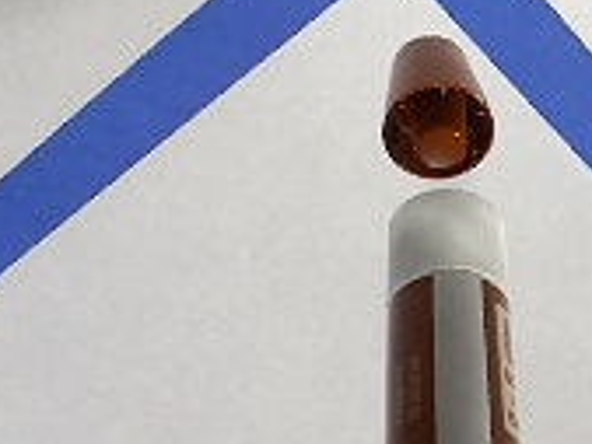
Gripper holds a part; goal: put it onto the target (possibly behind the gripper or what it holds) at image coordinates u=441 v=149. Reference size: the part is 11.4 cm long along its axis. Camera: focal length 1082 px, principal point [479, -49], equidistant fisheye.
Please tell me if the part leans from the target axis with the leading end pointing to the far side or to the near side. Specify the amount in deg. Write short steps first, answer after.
If it were straight, the part would be seen about 36° from end-on
It's seen about 45° from end-on
Its rear end leans 45 - 36 = 9° to the far side, so its leading end points to the near side
=> Near side, 9°
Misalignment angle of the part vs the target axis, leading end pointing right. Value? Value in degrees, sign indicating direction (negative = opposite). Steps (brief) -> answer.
Leading end at [446, 229]
30 mm back along its center line: [451, 383]
If it were straight, that would be at [464, 361]
The difference has a component of 16.2 px left
At about 7.57 px/mm, that's 16.2 / 7.57 = 2.1 mm
Its rear end leans asin(2.1 / 30) = 4° that way, so its leading end points right
=> 4
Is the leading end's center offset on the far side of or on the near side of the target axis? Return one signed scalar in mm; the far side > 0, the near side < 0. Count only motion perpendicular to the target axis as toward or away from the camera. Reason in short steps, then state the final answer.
Leading end at [446, 229], target at [441, 149]
Gap along the axis ≈ 15.6 mm
Pushed straight on, it lands at [438, 175]
Its miss has a component of 24.9 px to the far side
Scale that way ≈ 5.06 px/mm
Offset = 24.9 / 5.06 = 4.9 mm
=> 4.9
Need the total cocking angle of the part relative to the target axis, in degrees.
9°
